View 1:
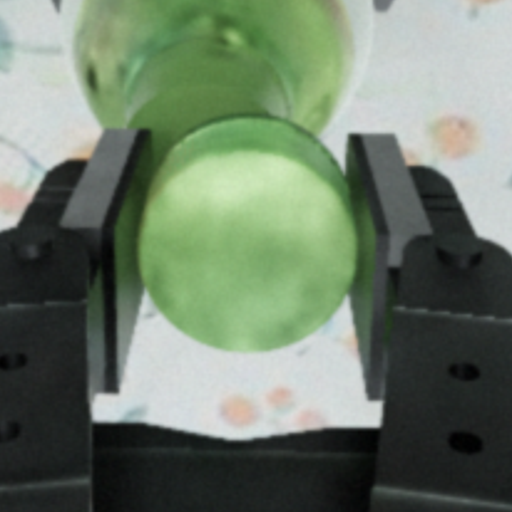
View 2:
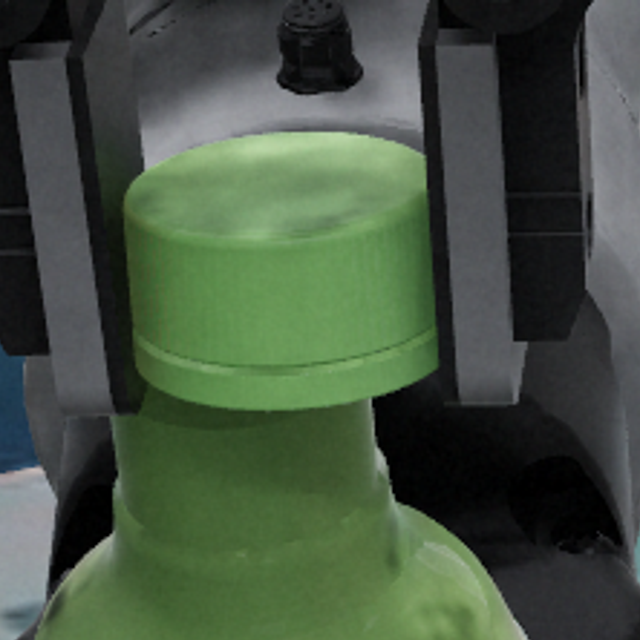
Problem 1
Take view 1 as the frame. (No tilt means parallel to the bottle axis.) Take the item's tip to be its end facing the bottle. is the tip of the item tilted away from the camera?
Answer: yes
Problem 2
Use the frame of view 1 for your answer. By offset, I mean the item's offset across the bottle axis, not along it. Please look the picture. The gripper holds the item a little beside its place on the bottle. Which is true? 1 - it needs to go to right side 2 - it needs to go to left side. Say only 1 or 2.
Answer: 2
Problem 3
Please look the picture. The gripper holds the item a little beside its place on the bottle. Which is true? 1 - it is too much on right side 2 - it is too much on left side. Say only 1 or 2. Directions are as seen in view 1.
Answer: 1
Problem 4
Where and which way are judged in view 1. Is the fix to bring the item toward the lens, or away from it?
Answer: Toward the lens, 5.5 mm.
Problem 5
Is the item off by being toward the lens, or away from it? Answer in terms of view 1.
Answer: Away from the lens, 5.5 mm.
